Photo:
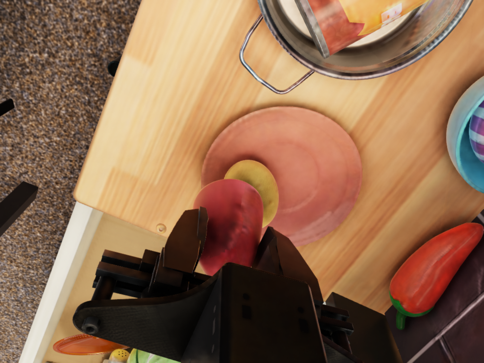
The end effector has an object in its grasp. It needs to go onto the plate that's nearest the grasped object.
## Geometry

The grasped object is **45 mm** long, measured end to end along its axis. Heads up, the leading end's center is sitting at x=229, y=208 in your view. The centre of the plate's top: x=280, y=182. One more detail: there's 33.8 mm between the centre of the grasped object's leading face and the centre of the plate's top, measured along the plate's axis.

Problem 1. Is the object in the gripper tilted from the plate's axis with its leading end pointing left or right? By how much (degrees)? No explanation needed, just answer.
0.2° right

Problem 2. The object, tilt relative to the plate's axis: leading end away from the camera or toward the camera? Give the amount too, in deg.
9.0° toward

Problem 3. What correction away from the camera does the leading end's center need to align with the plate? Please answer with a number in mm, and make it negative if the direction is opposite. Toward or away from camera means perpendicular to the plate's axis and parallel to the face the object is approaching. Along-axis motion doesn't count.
3.5

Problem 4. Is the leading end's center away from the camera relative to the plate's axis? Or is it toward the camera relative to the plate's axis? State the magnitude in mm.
3.5 mm toward
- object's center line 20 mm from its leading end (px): x=227, y=234
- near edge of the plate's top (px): x=281, y=115
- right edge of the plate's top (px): x=351, y=180
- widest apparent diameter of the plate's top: 139 px
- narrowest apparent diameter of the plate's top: 122 px
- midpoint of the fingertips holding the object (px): x=230, y=233
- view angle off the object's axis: 41.5°
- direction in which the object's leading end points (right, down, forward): [0.02, -0.61, 0.79]
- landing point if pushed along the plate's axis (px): x=232, y=178
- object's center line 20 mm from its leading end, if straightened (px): x=227, y=229
